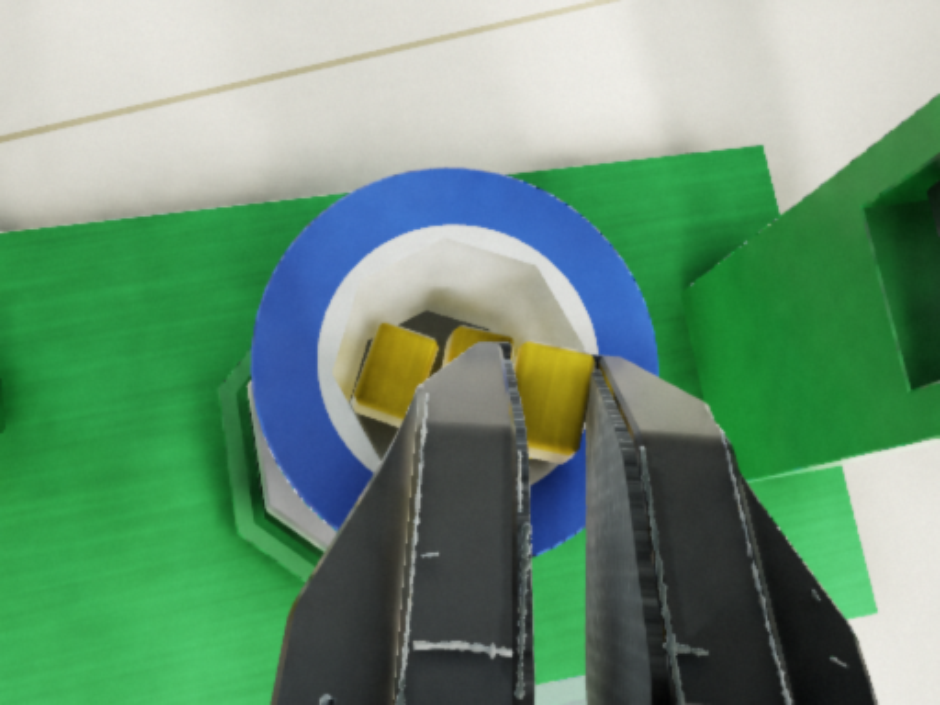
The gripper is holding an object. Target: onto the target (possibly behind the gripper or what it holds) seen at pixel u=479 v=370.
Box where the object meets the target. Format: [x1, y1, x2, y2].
[310, 250, 630, 570]
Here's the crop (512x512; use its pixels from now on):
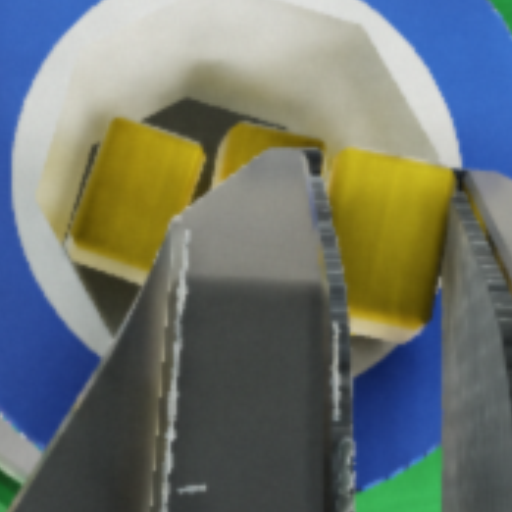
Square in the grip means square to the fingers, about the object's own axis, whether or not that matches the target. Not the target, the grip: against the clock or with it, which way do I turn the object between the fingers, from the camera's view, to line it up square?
against
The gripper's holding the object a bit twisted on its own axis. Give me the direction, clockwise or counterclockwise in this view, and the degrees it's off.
Clockwise, 9°
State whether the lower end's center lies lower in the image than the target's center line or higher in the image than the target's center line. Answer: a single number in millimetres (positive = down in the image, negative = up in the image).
7.2
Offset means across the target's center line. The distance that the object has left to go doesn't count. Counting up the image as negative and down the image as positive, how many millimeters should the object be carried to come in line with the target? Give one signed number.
-7.2 mm
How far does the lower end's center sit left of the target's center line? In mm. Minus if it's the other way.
-4.4
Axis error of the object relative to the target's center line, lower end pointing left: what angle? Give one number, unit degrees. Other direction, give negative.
-8
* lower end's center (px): (373, 256)
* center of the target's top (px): (271, 193)
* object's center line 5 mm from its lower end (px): (379, 242)
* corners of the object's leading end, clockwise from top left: (331, 166), (446, 191), (416, 349), (298, 323)
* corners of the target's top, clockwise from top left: (232, 114), (333, 135), (310, 274), (206, 253)
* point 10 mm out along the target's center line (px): (293, 166)
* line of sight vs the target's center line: 15°
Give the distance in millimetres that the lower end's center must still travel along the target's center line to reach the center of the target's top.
Unclear when looking along the axis: roughly 5 to 18 mm. A side view would settle it.
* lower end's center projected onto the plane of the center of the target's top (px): (328, 288)
